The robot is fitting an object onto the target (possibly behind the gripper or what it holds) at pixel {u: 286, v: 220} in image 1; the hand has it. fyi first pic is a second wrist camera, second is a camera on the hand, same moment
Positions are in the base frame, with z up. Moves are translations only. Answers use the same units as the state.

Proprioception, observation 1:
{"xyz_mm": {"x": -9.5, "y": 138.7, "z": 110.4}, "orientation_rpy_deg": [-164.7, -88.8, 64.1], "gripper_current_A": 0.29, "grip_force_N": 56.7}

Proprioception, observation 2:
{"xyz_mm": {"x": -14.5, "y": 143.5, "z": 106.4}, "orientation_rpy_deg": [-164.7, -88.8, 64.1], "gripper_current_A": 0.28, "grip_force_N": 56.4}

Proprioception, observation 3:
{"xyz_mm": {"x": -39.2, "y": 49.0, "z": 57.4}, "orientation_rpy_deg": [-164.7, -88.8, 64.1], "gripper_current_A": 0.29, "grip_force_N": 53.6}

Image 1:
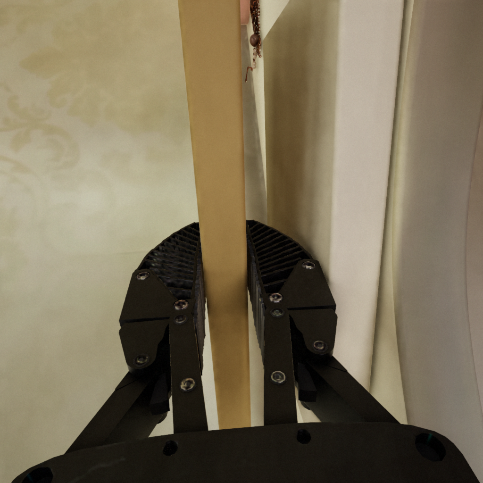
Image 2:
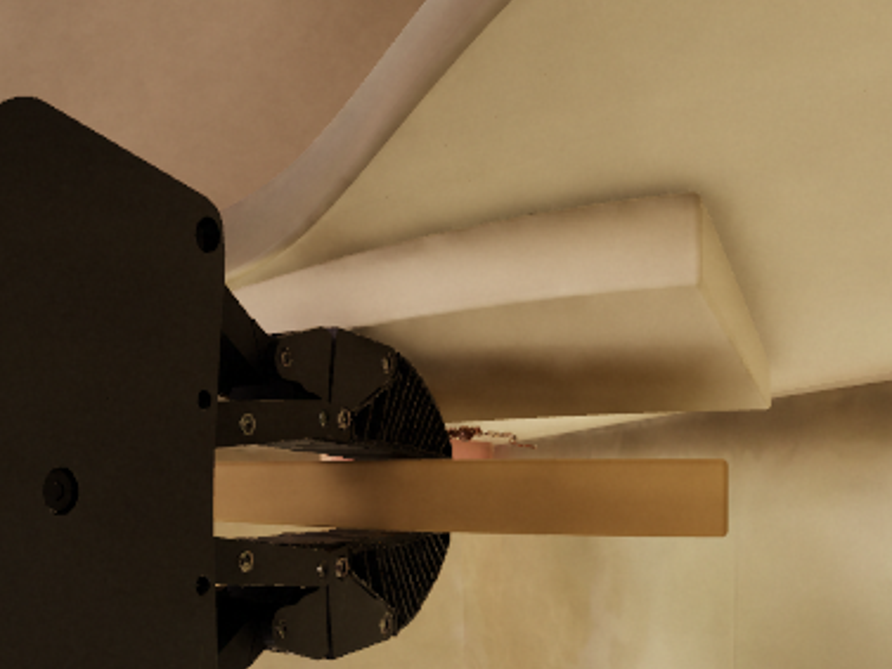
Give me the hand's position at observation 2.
{"x": -14.5, "y": 143.5, "z": 106.4}
